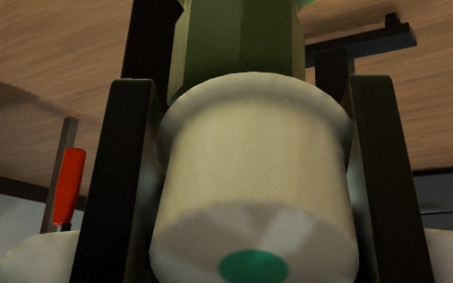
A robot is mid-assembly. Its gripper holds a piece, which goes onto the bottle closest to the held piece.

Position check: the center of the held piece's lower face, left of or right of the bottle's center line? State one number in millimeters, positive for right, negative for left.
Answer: 4.3

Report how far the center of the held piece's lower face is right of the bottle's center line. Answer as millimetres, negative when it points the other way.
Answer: 4.3

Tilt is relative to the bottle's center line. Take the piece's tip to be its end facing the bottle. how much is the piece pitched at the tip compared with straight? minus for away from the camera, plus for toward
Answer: -27.4°

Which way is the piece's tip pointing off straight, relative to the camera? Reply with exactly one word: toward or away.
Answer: away

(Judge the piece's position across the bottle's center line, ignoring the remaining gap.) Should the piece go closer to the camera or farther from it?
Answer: Farther

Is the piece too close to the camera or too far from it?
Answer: Too close

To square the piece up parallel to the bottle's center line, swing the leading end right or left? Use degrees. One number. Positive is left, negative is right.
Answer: 1.1
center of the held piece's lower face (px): [257, 150]
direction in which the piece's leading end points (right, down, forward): [0.04, -0.59, 0.80]
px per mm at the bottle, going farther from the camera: 1.7
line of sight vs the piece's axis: 45.9 degrees
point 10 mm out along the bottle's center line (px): [234, 153]
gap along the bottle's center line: 12.2 mm
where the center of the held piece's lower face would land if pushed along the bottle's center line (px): [258, 88]
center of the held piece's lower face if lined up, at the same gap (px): [233, 164]
